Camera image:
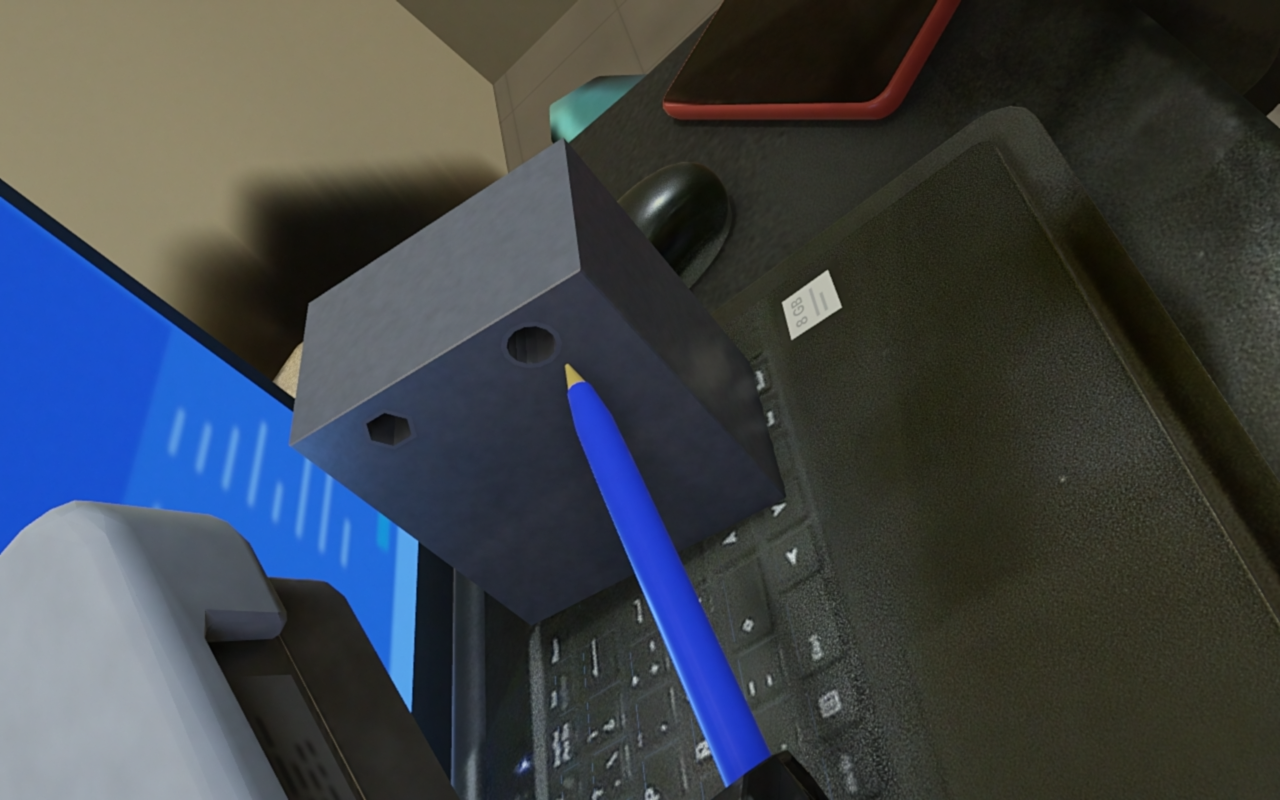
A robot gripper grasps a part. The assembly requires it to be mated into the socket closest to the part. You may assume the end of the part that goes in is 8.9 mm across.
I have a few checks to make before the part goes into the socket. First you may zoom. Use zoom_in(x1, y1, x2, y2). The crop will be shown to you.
zoom_in(460, 250, 670, 460)
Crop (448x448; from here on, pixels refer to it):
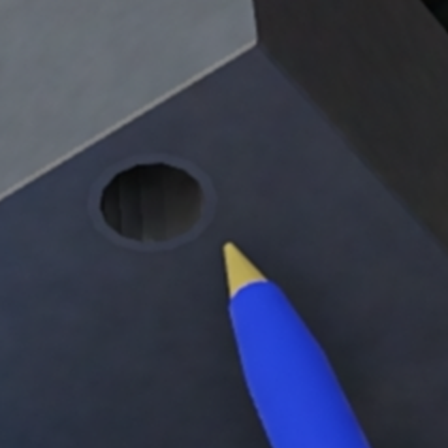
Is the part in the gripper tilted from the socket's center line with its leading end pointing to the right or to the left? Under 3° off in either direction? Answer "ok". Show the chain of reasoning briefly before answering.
Leading end at (229, 247)
20 mm back along its center line: (279, 360)
If it were straight, that would be at (242, 375)
The difference has a component of 38.0 px to the right
At about 9.72 px/mm, that's 38.0 / 9.72 = 3.9 mm
Its rear end leans asin(3.9 / 20) = 11° that way, so its leading end points to the left
Answer: left
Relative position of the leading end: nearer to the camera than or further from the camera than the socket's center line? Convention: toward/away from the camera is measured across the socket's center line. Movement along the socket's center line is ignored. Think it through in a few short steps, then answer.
Leading end at (229, 247), socket at (152, 203)
Gap along the axis ≈ 10.3 mm
Pushed straight in, it lands at (222, 186)
Its miss has a component of 11.3 px nearer to the camera
Scale that way ≈ 6.81 px/mm
Offset = 11.3 / 6.81 = 1.7 mm
Answer: nearer
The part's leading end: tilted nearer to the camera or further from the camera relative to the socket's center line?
further
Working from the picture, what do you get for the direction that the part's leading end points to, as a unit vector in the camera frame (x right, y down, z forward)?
[-0.30, -0.61, 0.73]
